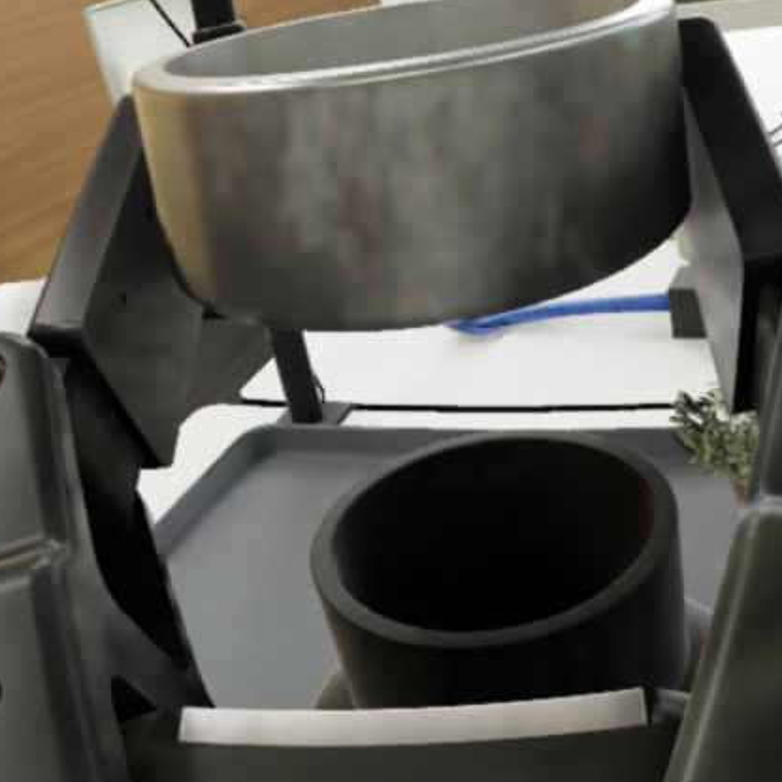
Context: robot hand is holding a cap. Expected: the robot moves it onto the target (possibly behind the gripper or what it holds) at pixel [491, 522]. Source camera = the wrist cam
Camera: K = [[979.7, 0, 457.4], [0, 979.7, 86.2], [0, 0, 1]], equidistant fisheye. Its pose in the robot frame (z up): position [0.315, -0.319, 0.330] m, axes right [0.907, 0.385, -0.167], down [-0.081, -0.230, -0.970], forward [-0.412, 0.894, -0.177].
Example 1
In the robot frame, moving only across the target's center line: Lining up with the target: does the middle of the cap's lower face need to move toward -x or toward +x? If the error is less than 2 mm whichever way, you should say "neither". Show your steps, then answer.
Move to the right ≈ 0.3 mm, along [0.89, 0.47, 0.00]
Move away from the viewer ≈ 6.0 mm, along [-0.47, 0.89, 0.00]
x: 0.3 × 0.89 + 6.0 × -0.47 = -2.6 mm
Final answer: -x
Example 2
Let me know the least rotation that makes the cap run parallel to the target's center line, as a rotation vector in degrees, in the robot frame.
[1, -2, 0]
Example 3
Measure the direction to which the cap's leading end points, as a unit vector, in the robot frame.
[-0.03, -0.01, -1.00]
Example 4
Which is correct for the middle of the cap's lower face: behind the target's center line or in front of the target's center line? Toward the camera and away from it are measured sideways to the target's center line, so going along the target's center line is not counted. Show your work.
Leading end at [431, 225], target at [491, 522]
Gap along the axis ≈ 44.0 mm
Pushed straight on, it lands at [493, 549]
Its miss has a component of 27.1 px toward the viewer
Scale that way ≈ 4.5 px/mm
Offset = 27.1 / 4.5 = 6.0 mm
Final answer: in front
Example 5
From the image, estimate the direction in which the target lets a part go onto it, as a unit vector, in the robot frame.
[0.00, 0.00, -1.00]
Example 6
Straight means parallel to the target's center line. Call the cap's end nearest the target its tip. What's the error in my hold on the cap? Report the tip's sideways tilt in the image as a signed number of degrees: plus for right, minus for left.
-2°
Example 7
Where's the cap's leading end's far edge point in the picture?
[419, 162]
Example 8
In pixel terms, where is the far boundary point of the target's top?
[473, 432]
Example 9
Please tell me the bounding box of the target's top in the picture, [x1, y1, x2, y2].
[310, 427, 679, 649]
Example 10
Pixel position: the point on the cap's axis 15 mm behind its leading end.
[410, 90]
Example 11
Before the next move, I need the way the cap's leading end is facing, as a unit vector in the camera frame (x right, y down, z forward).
[0.14, 0.97, 0.18]
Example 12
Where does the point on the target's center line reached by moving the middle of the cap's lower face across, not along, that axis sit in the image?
[431, 209]
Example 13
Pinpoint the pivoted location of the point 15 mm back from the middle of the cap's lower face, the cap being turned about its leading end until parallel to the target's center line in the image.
[406, 91]
